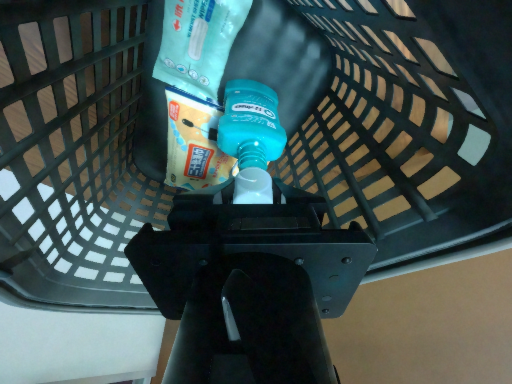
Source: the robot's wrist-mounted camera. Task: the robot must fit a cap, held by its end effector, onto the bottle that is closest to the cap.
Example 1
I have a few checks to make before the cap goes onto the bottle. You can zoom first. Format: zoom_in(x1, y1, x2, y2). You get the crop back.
zoom_in(220, 140, 320, 240)
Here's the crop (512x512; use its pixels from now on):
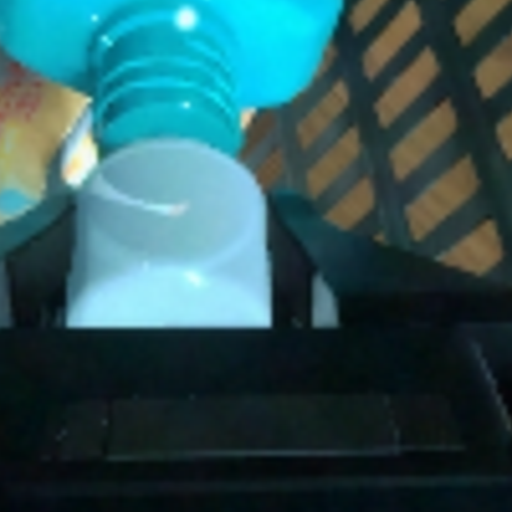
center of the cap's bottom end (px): (168, 200)
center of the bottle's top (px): (166, 160)
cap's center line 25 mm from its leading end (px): (168, 307)
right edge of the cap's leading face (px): (251, 199)
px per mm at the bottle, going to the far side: 3.9
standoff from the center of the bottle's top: 7.6 mm
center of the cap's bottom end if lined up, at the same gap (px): (167, 190)
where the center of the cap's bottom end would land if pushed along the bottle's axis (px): (168, 170)
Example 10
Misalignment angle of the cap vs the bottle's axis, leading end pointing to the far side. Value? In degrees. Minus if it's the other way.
2
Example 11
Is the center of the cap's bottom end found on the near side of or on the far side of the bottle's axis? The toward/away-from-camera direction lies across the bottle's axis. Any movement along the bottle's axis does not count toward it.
far side
